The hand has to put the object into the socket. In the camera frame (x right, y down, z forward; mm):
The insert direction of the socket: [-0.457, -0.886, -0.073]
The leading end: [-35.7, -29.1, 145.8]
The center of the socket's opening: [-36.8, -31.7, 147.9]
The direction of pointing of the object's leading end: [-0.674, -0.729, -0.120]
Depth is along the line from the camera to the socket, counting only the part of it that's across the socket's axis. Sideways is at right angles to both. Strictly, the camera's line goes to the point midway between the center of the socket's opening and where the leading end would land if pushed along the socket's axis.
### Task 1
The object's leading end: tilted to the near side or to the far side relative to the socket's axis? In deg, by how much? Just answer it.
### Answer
1° to the near side

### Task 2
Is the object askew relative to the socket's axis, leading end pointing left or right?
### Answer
Left

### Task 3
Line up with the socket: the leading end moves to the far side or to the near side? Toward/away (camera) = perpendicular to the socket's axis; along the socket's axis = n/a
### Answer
Far side

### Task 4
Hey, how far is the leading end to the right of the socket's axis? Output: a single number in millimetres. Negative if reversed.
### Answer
-0.5
